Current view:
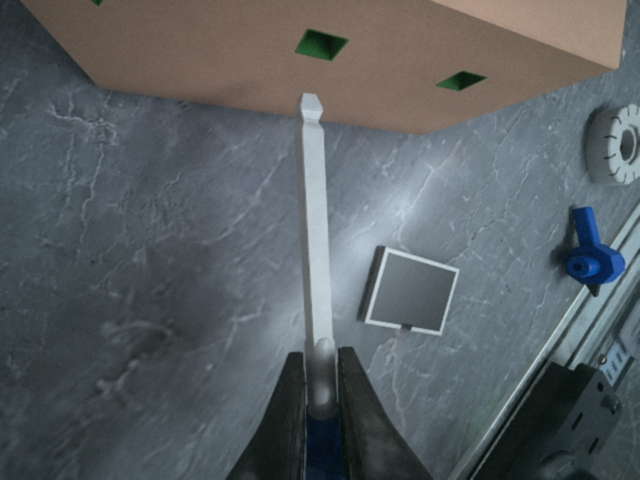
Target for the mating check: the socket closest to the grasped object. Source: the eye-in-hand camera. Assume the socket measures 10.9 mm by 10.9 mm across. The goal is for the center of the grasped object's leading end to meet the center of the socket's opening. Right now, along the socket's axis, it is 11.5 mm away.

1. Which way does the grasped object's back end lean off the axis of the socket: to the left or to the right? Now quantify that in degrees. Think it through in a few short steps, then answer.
Leading end at (306, 95)
50 mm back along its center line: (315, 259)
If it were straight, that would be at (304, 259)
The difference has a component of 10.5 px to the right
At about 3.13 px/mm, that's 10.5 / 3.13 = 3.4 mm
Its back end leans asin(3.4 / 50) = 4° that way, so its leading end points to the left
Answer: 4° right

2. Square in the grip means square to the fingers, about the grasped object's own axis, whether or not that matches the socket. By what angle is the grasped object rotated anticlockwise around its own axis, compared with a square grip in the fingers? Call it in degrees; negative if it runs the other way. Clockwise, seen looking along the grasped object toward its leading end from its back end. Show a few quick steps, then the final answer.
Across its leading end, its midline runs from (298, 94) to (315, 96)
Square in the fingers, that would run from (297, 96) to (315, 95)
So it's rolled about 22° clockwise
Answer: -22

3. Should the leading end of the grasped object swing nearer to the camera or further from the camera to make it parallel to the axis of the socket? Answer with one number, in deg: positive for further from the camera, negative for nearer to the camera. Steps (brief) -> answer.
If it were straight, the grasped object would be seen about 69° from end-on
It's seen about 68° from end-on
Its back end leans 69 - 68 = 1° nearer to the camera, so its leading end points further from the camera
Answer: -1

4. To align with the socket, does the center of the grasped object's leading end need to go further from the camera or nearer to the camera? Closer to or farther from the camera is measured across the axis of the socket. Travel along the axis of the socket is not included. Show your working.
Leading end at (306, 95), socket at (320, 46)
Gap along the axis ≈ 11.5 mm
Pushed straight in, it lands at (307, 55)
Its miss has a component of 9.4 px further from the camera
Scale that way ≈ 1.97 px/mm
Offset = 9.4 / 1.97 = 4.8 mm
Answer: Nearer

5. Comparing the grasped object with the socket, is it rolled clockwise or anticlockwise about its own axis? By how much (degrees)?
1° clockwise

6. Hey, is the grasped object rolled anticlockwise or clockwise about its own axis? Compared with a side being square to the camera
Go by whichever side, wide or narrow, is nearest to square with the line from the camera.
Clockwise
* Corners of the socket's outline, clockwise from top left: (308, 29), (346, 40), (330, 60), (296, 51)
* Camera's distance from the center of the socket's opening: 9.5 cm
